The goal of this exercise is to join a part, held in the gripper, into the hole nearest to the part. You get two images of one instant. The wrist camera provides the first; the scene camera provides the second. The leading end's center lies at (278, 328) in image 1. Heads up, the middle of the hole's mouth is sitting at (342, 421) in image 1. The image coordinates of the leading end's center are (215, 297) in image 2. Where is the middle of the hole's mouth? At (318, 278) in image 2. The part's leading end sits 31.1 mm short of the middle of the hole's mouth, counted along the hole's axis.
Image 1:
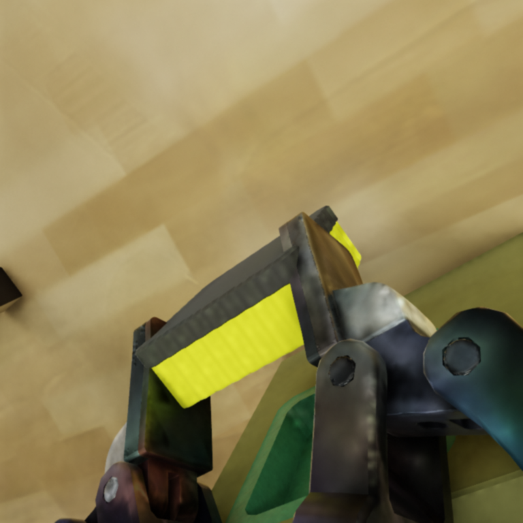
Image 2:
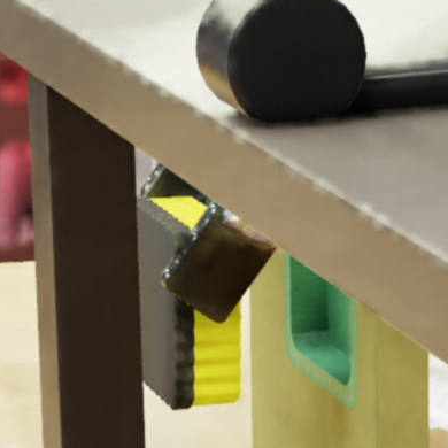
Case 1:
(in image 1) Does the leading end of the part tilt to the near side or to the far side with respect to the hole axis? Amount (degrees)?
1.2 degrees to the far side
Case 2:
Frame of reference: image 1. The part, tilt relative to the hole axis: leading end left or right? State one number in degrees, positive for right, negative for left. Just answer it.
0.6
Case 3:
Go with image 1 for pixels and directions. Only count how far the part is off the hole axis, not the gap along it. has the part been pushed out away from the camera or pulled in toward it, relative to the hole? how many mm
pushed out away from the camera, 3 mm
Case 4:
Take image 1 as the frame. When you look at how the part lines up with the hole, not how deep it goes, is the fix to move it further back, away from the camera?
No
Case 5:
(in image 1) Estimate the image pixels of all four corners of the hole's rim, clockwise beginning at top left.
(290, 405), (427, 338), (429, 448), (239, 521)
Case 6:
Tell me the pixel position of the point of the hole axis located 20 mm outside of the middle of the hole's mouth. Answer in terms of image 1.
(301, 363)
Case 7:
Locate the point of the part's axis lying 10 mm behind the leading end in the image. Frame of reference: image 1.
(257, 299)
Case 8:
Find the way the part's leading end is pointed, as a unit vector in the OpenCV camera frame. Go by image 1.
[0.58, 0.81, 0.09]
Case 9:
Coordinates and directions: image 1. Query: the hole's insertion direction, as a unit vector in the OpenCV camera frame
[0.58, 0.81, 0.07]
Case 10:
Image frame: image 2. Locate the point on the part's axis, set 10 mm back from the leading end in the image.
(181, 299)
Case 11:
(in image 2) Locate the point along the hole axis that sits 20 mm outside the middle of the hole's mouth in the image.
(251, 284)
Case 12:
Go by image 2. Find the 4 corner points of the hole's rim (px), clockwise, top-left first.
(288, 172), (348, 207), (350, 390), (291, 345)
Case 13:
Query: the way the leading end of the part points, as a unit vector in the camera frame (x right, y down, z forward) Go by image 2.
[0.96, -0.05, 0.28]
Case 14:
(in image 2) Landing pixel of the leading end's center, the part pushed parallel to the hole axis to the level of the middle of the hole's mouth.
(319, 288)
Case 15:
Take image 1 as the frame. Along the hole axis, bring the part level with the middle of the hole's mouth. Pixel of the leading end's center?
(341, 417)
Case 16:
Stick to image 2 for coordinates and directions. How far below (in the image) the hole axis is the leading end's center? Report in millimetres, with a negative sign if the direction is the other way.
3
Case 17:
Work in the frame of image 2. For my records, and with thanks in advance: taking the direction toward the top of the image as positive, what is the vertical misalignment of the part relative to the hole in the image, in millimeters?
-3 mm
